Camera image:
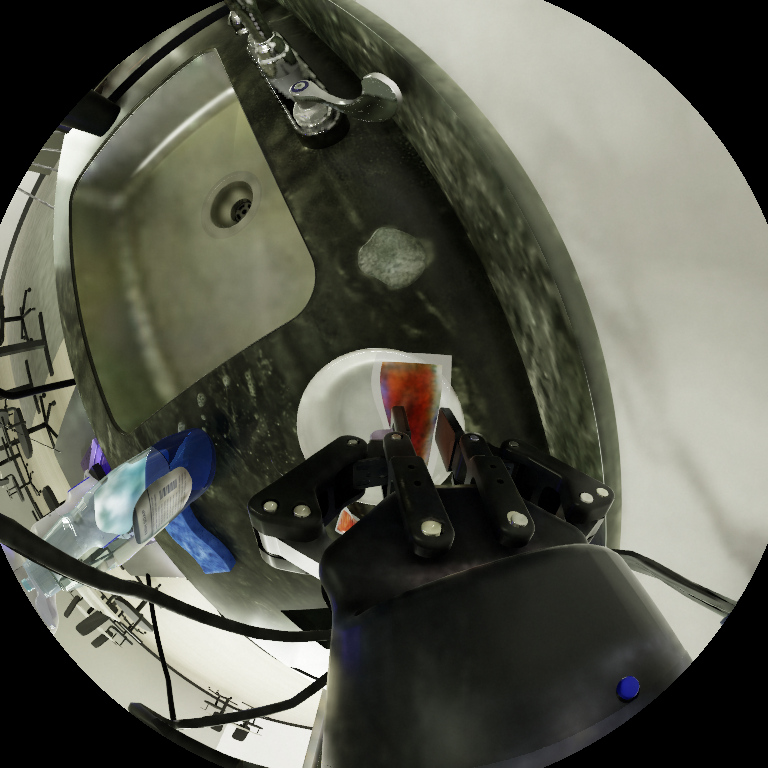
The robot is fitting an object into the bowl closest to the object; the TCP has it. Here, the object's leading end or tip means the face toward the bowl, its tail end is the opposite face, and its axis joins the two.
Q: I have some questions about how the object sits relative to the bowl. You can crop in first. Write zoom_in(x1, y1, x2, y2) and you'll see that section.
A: zoom_in(230, 270, 590, 630)
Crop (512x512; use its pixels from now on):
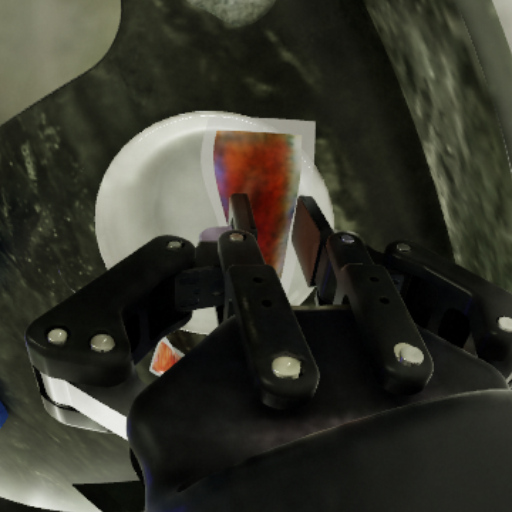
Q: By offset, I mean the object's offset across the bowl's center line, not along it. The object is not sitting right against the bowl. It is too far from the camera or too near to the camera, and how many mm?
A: Too near to the camera, by 15 mm.
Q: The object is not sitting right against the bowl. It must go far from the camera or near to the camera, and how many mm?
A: Far from the camera, by 15 mm.
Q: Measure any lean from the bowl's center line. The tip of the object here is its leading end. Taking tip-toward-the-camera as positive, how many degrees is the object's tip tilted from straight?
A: 2 degrees
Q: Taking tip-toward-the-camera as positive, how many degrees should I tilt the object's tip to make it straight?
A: -2 degrees
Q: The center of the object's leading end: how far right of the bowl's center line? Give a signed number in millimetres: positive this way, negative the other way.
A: 15
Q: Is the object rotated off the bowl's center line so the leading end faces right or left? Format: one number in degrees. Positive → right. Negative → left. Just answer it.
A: -7
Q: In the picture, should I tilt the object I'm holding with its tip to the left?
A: No
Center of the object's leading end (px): (247, 223)
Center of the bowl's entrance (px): (211, 235)
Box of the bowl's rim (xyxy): [99, 116, 329, 331]
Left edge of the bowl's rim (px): (99, 213)
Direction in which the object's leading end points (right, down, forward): [-0.03, -0.26, 0.96]
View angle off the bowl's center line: 23 deg
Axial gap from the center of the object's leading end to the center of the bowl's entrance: 14 mm
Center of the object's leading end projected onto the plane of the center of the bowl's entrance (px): (247, 212)
